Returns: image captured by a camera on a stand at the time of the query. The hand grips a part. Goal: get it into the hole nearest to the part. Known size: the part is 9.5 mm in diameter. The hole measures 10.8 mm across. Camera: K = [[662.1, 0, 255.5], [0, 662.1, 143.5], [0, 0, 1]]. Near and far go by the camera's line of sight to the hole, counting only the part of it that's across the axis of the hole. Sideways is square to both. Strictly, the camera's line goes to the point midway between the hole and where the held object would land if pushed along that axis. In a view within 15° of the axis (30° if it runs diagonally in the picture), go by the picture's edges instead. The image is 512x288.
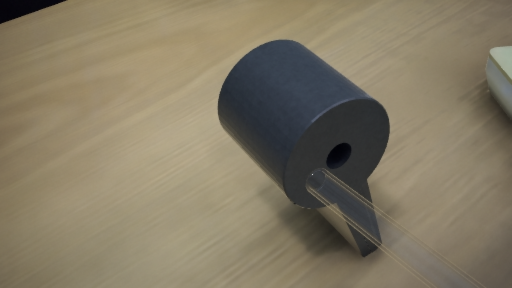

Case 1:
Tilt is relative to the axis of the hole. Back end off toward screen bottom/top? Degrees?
Toward screen top, 5°

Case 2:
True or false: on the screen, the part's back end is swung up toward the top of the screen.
True

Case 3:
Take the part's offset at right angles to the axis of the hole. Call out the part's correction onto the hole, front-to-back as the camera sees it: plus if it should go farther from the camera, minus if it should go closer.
+3.3 mm

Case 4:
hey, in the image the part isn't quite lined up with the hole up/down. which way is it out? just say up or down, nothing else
down

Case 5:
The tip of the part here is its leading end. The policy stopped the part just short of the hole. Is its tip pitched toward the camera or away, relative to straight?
Its tip is pitched away from the camera.

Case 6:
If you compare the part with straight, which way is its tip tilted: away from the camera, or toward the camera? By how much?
Away from the camera, 3 degrees

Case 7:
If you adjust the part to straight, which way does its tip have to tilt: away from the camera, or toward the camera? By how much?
Toward the camera, 3 degrees
